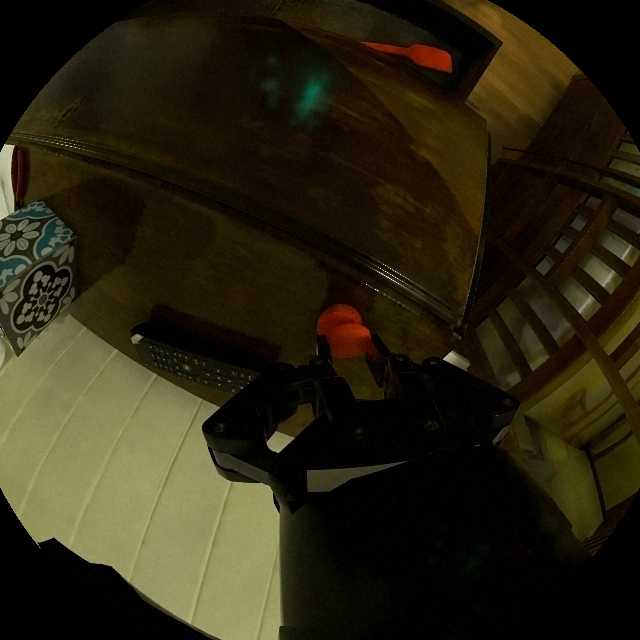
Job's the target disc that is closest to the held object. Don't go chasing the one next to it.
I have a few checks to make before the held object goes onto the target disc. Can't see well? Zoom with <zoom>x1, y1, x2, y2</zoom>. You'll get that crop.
<zoom>290, 290, 400, 400</zoom>
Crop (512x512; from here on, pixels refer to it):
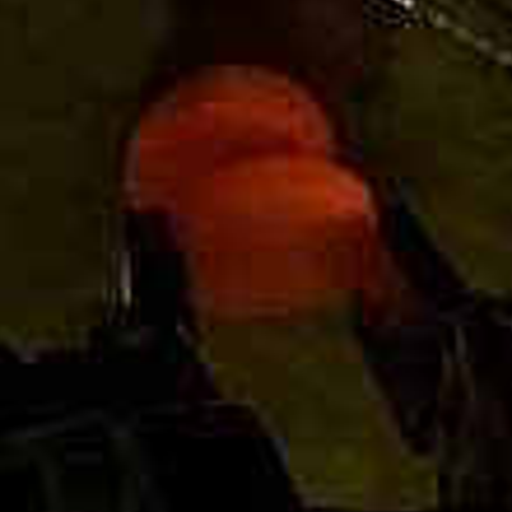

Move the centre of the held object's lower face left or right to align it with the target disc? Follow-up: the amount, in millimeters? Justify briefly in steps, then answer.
Leading end at (267, 220), target disc at (224, 185)
Gap along the axis ≈ 14.1 mm
Pushed straight on, it lands at (271, 162)
Its miss has a component of 44.7 px right
Scale that way ≈ 6.27 px/mm
Offset = 44.7 / 6.27 = 7.1 mm
So: 7.1 mm left

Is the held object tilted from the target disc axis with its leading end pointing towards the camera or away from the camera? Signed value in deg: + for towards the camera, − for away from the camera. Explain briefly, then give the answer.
If it were straight, the held object would be seen about 41° from end-on
It's seen about 55° from end-on
Its rear end leans 55 - 41 = 14° away from the camera, so its leading end points towards the camera
So: 14

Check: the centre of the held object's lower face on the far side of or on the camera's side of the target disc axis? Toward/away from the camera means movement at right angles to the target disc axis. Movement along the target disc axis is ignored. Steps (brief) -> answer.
Leading end at (267, 220), target disc at (224, 185)
Gap along the axis ≈ 14.1 mm
Pushed straight on, it lands at (271, 162)
Its miss has a component of 27.8 px towards the camera
Scale that way ≈ 4.91 px/mm
Offset = 27.8 / 4.91 = 5.7 mm
So: camera's side
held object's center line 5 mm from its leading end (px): (270, 248)
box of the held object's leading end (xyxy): [160, 152, 372, 279]
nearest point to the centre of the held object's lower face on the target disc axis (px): (217, 244)
